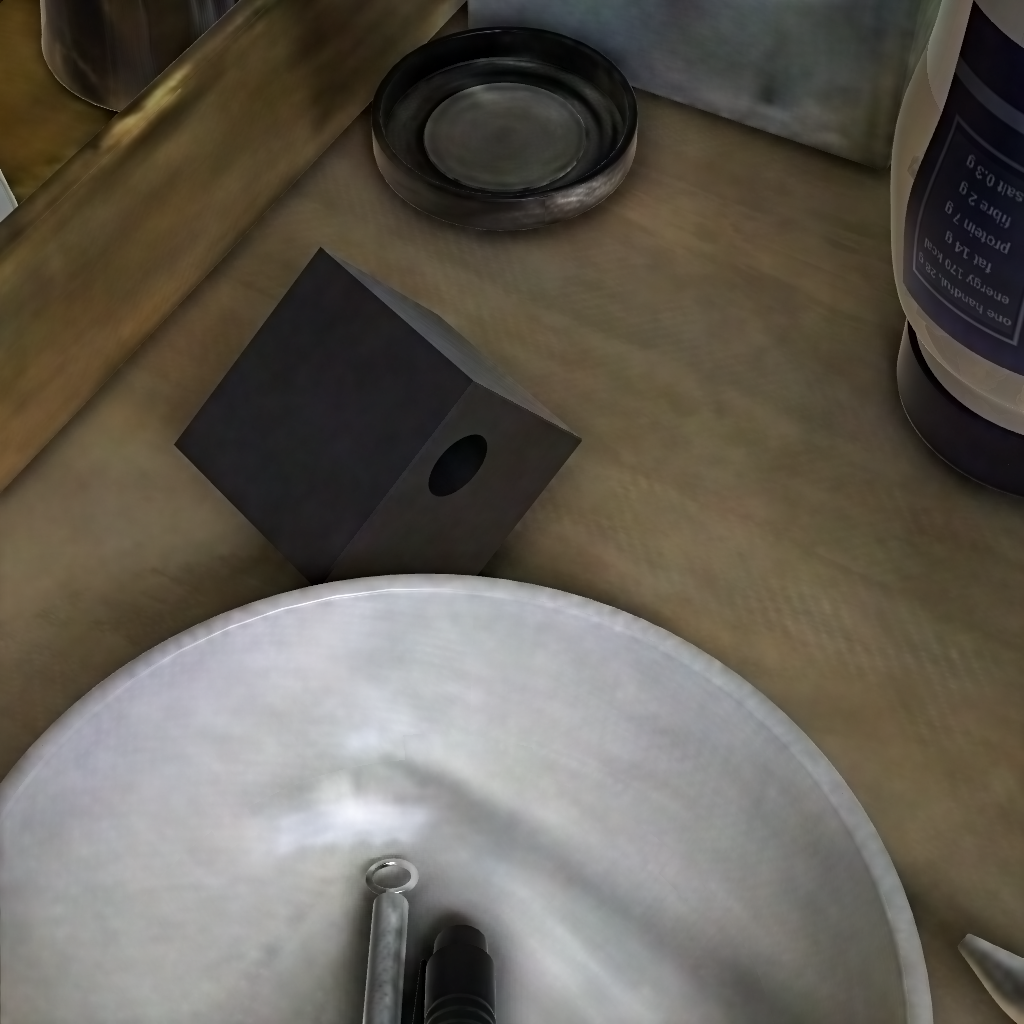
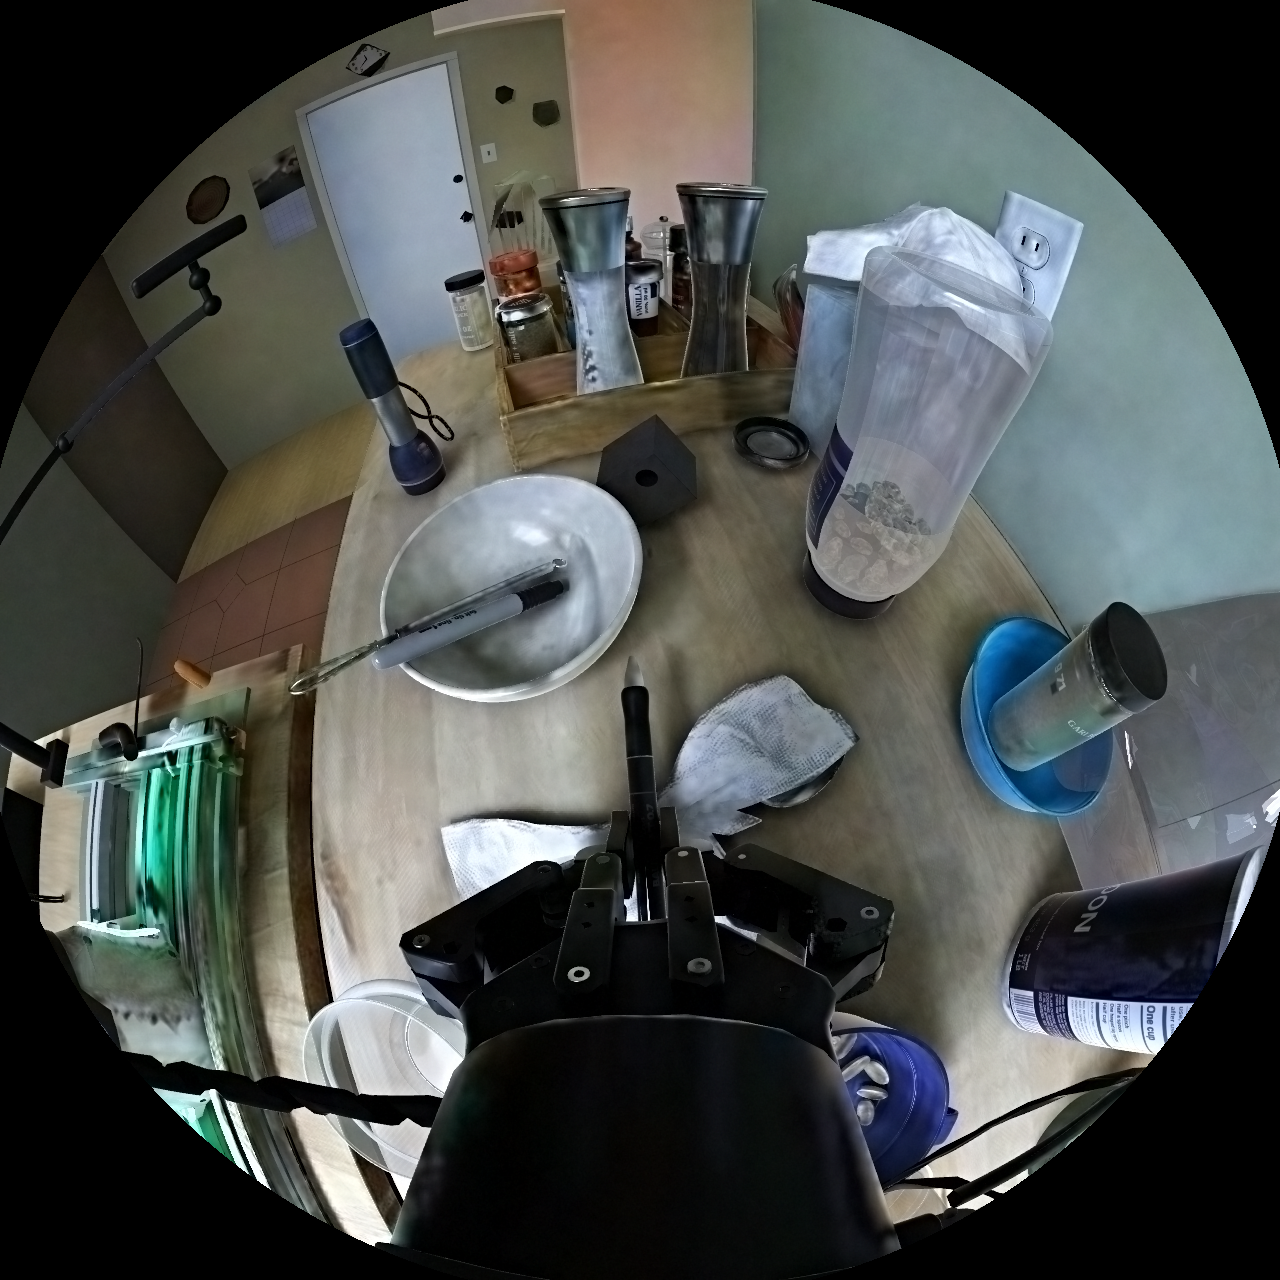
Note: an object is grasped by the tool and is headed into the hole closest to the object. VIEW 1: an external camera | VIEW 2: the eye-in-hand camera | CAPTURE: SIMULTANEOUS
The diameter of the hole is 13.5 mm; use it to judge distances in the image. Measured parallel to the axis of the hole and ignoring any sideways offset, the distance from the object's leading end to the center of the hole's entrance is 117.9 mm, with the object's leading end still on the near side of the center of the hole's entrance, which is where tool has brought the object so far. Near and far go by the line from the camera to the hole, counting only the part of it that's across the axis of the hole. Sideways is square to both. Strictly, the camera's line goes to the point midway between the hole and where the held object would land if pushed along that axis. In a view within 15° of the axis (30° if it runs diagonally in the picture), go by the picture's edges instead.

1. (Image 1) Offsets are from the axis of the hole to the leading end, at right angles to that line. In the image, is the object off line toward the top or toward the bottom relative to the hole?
Toward the bottom
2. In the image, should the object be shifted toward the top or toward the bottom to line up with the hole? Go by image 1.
Toward the top
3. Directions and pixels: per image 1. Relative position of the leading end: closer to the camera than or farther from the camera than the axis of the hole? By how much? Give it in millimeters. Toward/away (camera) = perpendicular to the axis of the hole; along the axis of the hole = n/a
farther, 2 mm
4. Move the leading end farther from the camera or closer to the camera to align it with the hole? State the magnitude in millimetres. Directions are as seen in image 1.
closer, 2 mm
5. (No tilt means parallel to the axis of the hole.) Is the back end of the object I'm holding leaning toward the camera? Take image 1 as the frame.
No.
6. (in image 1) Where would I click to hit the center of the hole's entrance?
(458, 465)
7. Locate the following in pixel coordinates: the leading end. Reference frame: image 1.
(962, 939)
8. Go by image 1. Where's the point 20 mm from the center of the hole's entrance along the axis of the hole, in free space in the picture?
(532, 533)
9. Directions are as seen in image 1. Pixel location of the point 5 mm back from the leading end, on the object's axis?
(989, 962)
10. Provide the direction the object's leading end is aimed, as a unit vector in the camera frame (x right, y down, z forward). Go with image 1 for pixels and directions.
[-0.74, -0.61, 0.29]
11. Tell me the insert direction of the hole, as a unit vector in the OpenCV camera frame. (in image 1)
[-0.65, -0.60, 0.47]
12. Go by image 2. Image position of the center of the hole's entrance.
(646, 478)
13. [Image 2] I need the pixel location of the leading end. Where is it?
(631, 656)
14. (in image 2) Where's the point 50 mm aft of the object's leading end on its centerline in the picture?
(640, 769)
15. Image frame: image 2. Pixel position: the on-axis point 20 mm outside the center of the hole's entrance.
(644, 500)
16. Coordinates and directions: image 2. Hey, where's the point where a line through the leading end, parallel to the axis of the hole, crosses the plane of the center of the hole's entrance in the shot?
(646, 481)
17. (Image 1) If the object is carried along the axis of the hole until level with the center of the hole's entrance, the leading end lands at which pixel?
(456, 475)
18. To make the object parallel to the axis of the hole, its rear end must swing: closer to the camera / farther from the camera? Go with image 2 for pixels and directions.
closer
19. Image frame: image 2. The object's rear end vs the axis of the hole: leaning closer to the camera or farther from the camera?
farther
